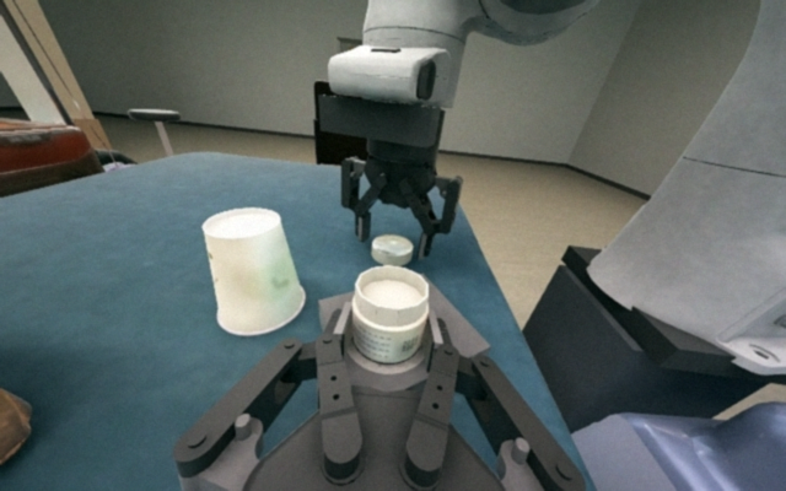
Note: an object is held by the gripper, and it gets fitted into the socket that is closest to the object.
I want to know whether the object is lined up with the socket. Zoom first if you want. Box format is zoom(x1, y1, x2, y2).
zoom(320, 270, 500, 450)
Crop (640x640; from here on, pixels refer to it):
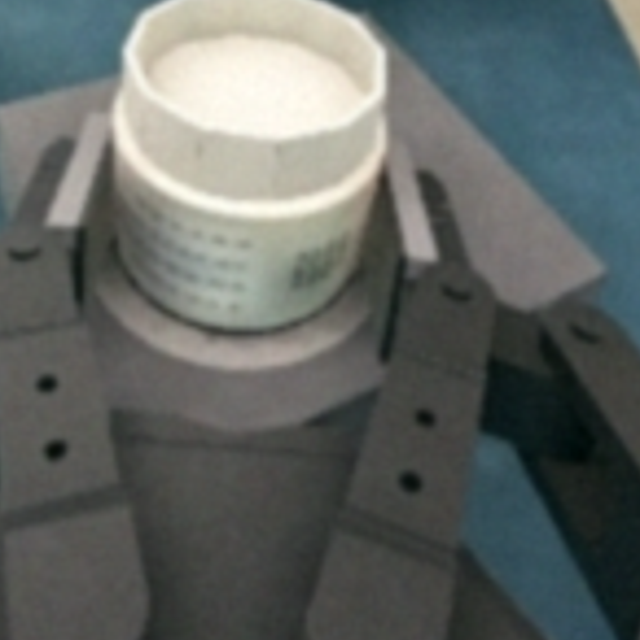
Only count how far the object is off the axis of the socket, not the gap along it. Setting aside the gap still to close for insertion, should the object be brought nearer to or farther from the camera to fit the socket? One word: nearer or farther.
farther
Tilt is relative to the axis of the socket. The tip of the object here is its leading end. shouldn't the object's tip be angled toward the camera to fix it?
no
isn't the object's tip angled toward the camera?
yes
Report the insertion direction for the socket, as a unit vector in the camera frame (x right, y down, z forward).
[-0.10, 0.85, 0.52]
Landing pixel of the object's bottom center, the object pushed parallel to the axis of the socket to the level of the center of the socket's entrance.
(236, 238)
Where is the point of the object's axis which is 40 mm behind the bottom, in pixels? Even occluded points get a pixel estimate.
(255, 69)
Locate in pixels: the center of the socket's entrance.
(237, 216)
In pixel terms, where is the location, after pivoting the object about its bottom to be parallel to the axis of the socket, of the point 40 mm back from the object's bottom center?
(256, 83)
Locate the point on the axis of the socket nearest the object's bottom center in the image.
(239, 207)
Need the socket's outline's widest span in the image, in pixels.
255 px
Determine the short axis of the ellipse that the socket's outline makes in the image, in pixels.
210 px
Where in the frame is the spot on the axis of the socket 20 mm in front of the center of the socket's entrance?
(246, 149)
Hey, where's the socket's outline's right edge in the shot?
(364, 233)
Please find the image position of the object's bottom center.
(237, 229)
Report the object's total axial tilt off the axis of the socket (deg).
5.7 deg
